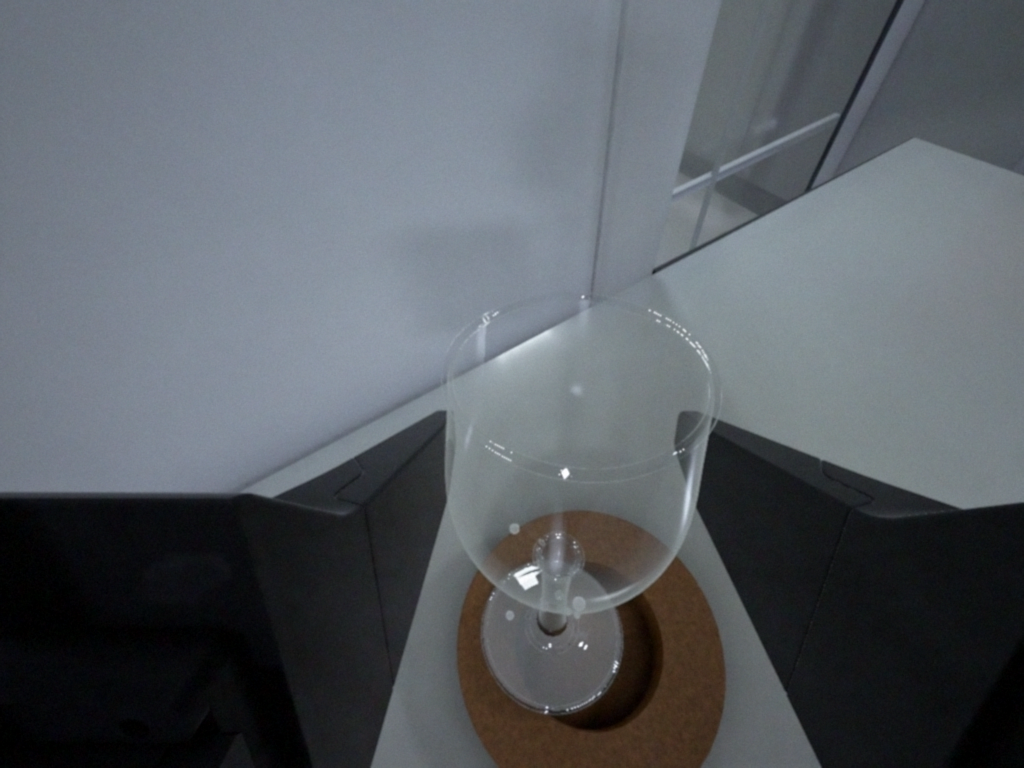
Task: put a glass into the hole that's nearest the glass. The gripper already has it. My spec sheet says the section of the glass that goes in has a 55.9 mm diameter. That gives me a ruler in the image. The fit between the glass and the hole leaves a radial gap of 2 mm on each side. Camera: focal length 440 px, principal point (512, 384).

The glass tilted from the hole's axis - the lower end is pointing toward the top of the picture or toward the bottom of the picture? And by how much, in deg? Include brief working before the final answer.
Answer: Lower end at (551, 629)
50 mm back along its center line: (556, 576)
If it were straight, that would be at (552, 608)
The difference has a component of 32.4 px toward the top of the picture
At about 3.45 px/mm, that's 32.4 / 3.45 = 9.4 mm
Its tail end leans asin(9.4 / 50) = 11° that way, so its lower end points toward the bottom of the picture
Answer: Down, 11°

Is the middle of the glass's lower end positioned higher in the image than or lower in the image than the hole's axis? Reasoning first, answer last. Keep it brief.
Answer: Lower end at (551, 629), hole at (586, 638)
Gap along the axis ≈ 5.1 mm
Pushed straight in, it lands at (550, 631)
Its miss has a component of 7.3 px toward the top of the picture
Scale that way ≈ 2.82 px/mm
Offset = 7.3 / 2.82 = 2.6 mm
Answer: Higher

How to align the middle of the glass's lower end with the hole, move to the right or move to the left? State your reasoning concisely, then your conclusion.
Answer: Lower end at (551, 629), hole at (586, 638)
Gap along the axis ≈ 5.1 mm
Pushed straight in, it lands at (550, 631)
Its miss has a component of 35.5 px to the left
Scale that way ≈ 2.47 px/mm
Offset = 35.5 / 2.47 = 14.4 mm
Answer: Right
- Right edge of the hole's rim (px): (662, 637)
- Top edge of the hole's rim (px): (580, 560)
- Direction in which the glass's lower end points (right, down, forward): [0.03, 0.73, 0.69]
